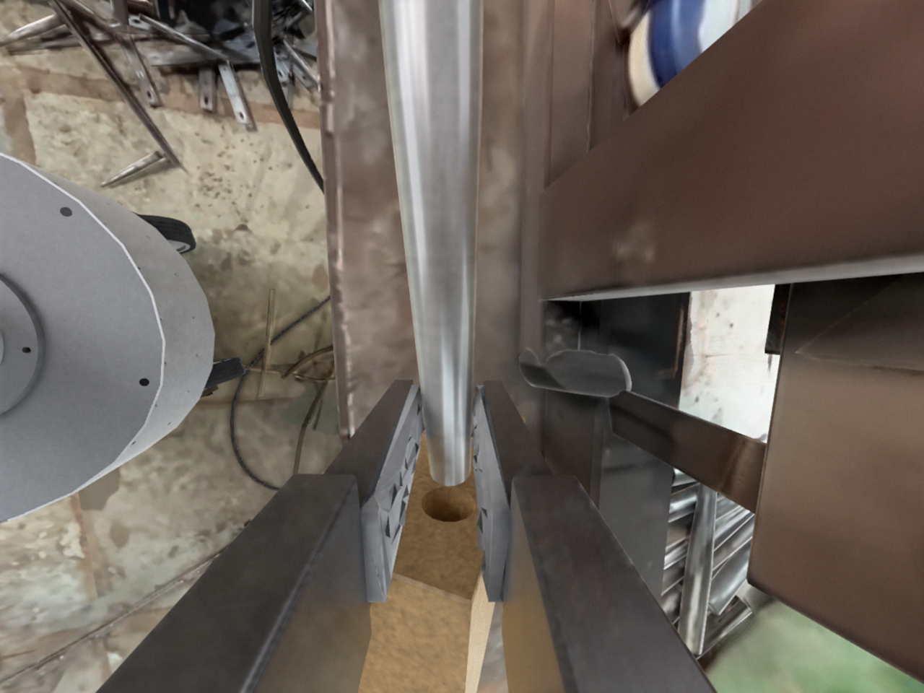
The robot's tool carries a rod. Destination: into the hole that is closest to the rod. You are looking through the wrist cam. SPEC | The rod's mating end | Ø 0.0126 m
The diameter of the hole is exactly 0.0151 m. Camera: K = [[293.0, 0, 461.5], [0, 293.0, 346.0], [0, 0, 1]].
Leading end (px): (450,473)
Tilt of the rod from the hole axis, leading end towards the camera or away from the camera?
Away
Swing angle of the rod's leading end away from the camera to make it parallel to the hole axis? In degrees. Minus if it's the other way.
-17
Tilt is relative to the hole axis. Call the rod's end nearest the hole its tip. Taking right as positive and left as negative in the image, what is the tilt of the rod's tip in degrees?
5°
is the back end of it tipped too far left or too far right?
left
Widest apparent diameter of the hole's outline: 55 px
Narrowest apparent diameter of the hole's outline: 35 px
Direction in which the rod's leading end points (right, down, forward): [0.02, 0.92, 0.40]
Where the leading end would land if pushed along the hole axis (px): (448,503)
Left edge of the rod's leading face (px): (430,473)
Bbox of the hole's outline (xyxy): [421, 486, 475, 521]
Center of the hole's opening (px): (448,502)
